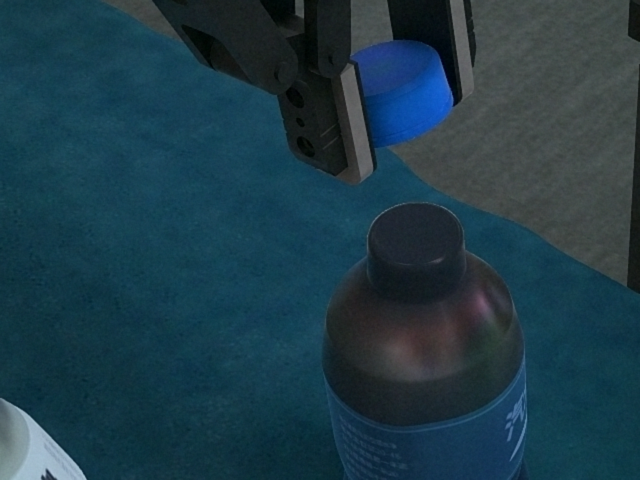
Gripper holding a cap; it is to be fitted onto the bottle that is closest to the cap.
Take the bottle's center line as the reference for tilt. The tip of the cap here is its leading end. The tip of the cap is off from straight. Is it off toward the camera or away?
toward
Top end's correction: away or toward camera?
toward
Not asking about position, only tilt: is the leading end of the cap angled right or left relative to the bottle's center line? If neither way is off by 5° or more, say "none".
right
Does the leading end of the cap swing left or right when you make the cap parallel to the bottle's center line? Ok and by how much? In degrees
left, 12°
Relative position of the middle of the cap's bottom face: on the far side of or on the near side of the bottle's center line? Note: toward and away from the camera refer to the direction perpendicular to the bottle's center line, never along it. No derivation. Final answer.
far side
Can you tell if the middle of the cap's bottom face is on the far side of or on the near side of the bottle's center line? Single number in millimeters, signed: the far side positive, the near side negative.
7
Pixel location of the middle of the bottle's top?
(415, 232)
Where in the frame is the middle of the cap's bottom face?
(392, 115)
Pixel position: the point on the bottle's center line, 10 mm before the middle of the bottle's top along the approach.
(414, 206)
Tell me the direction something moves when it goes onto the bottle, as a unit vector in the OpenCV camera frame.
[0.07, 0.72, 0.69]
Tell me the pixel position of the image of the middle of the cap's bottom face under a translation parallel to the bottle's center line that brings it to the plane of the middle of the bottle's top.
(398, 216)
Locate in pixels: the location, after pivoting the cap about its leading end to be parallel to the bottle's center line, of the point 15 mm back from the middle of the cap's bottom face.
(389, 72)
